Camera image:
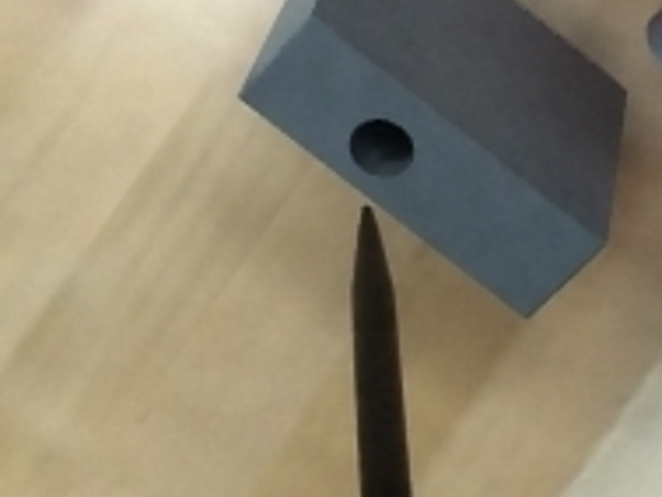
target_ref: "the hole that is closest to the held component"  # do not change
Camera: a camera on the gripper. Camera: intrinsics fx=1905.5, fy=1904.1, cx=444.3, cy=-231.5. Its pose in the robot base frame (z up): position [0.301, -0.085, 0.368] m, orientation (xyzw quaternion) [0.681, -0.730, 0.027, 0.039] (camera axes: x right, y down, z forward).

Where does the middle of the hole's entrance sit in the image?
[381, 148]
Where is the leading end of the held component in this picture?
[367, 209]
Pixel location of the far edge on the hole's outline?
[372, 175]
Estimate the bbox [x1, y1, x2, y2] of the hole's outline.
[348, 119, 414, 176]
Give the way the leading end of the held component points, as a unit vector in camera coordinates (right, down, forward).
[-0.08, -0.35, 0.93]
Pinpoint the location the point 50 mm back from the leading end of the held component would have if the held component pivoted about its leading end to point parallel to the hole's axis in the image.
[288, 438]
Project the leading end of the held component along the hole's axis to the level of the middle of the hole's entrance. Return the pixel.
[393, 133]
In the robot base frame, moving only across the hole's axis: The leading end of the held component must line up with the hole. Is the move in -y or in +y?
+y
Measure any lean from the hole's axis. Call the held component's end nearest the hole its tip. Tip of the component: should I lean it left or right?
Right.
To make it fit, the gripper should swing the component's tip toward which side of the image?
Right
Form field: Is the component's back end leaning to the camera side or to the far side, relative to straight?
The back end leans 4° to the camera side.
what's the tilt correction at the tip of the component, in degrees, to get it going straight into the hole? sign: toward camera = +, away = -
+4°
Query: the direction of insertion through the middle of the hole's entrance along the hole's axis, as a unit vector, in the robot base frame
[0.32, -0.26, -0.91]
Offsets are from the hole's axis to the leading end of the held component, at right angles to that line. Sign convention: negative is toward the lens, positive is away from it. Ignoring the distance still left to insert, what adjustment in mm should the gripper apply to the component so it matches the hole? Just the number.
3.4
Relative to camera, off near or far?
Near
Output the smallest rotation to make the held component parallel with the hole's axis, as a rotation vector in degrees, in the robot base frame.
[-12, 0, -4]
